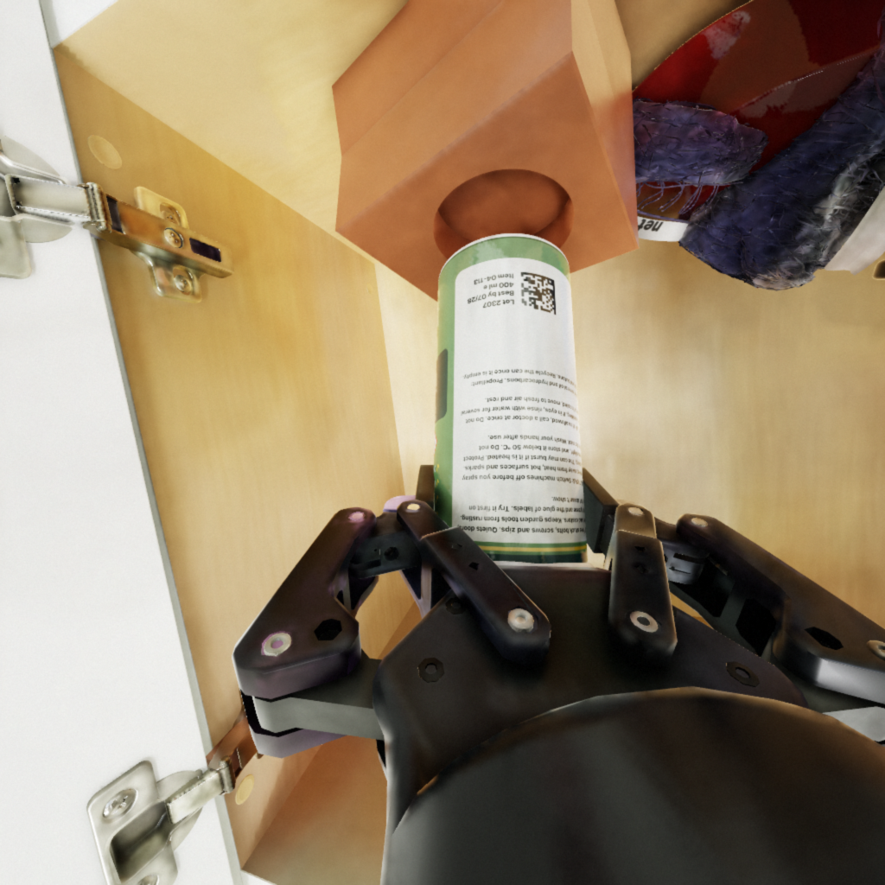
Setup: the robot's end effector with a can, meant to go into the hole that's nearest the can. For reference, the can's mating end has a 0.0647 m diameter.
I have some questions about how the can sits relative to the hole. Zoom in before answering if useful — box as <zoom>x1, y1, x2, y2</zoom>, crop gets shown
<zoom>260, 0, 800, 540</zoom>
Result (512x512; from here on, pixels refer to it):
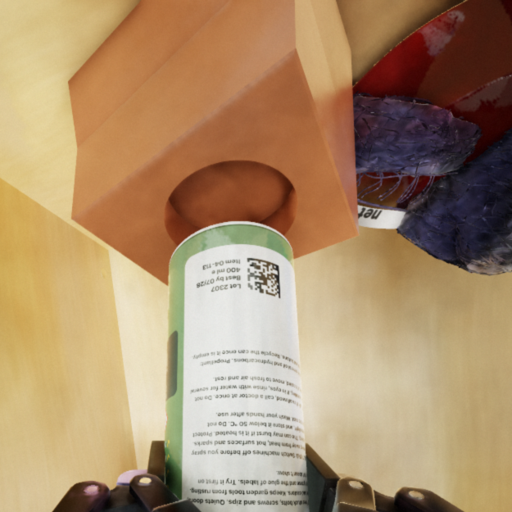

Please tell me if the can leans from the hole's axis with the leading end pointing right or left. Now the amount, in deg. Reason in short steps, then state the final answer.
Leading end at (229, 266)
50 mm back along its center line: (230, 353)
If it were straight, that would be at (228, 355)
The difference has a component of 2.3 px right
At about 1.99 px/mm, that's 2.3 / 1.99 = 1.2 mm
Its back end leans asin(1.2 / 50) = 1° that way, so its leading end points left
Answer: 1 degree left

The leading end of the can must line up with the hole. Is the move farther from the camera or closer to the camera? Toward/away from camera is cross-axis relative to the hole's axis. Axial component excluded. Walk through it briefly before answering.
Leading end at (229, 266), hole at (228, 220)
Gap along the axis ≈ 20.9 mm
Pushed straight in, it lands at (229, 230)
Its miss has a component of 10.9 px farther from the camera
Scale that way ≈ 1.36 px/mm
Offset = 10.9 / 1.36 = 8.0 mm
Answer: Closer

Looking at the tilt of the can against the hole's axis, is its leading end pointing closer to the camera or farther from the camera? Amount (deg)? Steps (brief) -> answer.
Leading end at (229, 266)
50 mm back along its center line: (230, 353)
If it were straight, that would be at (228, 355)
The difference has a component of 1.9 px closer to the camera
At about 0.66 px/mm, that's 1.9 / 0.66 = 2.9 mm
Its back end leans asin(2.9 / 50) = 3° that way, so its leading end points farther from the camera
Answer: 3 degrees farther

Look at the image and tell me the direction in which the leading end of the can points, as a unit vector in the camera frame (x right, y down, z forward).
[0.02, -0.98, 0.20]

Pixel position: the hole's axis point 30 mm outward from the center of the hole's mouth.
(228, 273)

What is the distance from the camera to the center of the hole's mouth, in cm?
20.2 cm

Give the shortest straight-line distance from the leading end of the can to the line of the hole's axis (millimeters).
8.1
